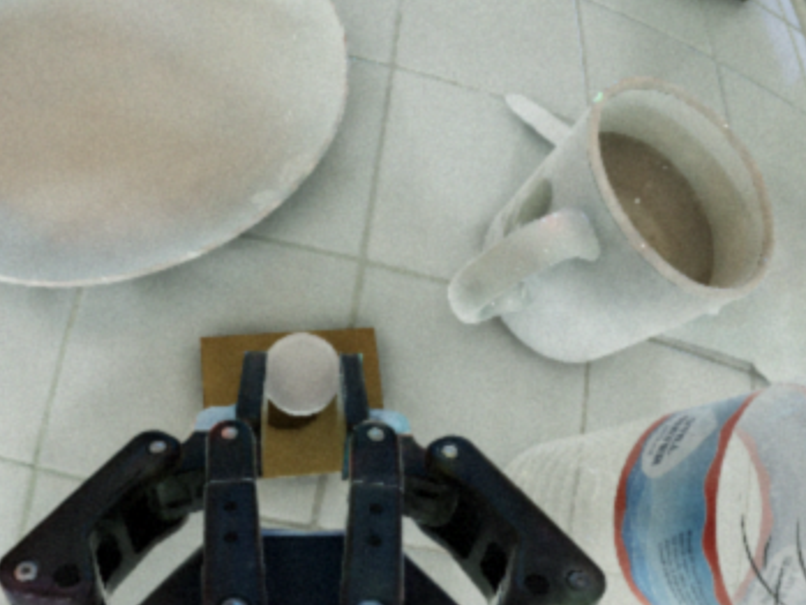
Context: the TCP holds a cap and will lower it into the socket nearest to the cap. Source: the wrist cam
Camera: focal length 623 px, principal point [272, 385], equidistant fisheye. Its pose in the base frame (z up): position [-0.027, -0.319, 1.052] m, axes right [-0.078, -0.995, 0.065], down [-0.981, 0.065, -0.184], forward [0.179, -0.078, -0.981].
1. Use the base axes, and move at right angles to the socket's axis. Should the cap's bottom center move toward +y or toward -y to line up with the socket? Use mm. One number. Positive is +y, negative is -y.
2.2

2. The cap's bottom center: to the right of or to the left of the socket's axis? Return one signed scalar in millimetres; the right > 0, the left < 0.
2.2
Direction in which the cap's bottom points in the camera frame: [0.02, 0.08, 1.00]

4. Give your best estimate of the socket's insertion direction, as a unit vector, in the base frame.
[0.00, 0.00, -1.00]
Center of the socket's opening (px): [287, 389]
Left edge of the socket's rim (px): [245, 388]
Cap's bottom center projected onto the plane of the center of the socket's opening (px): [293, 390]
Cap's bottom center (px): [301, 376]
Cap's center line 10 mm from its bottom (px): [301, 373]

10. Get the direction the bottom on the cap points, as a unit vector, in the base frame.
[0.10, -0.09, -0.99]
